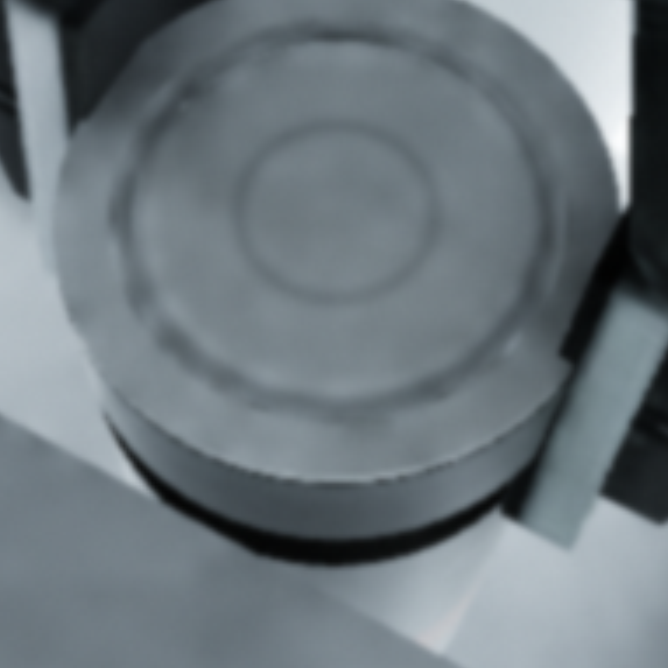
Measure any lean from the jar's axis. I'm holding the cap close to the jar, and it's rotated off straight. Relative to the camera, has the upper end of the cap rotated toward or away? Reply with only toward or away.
away
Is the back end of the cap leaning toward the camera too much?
No
